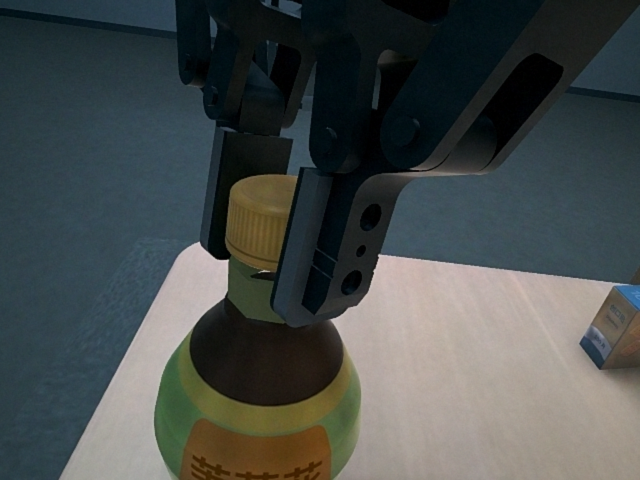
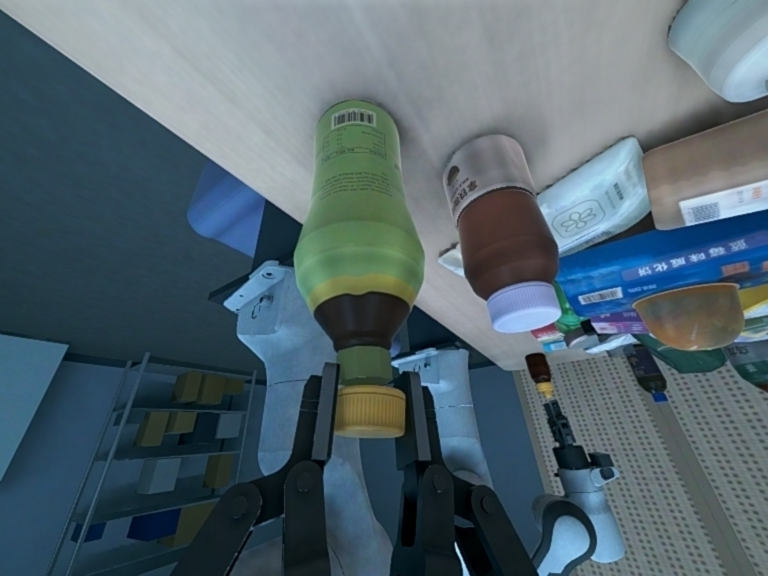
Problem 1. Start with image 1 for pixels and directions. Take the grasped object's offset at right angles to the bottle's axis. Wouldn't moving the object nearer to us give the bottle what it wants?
No

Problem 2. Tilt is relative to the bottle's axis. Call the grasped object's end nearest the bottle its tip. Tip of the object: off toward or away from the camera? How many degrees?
Toward, 7°

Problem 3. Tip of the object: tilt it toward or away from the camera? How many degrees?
Away, 7°

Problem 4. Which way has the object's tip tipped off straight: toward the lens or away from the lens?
Toward the lens, by 7°.

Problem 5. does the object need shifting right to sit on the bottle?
no

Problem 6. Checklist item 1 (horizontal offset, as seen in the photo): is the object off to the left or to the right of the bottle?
Right

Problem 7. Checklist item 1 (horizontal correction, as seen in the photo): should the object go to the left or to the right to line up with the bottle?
Left
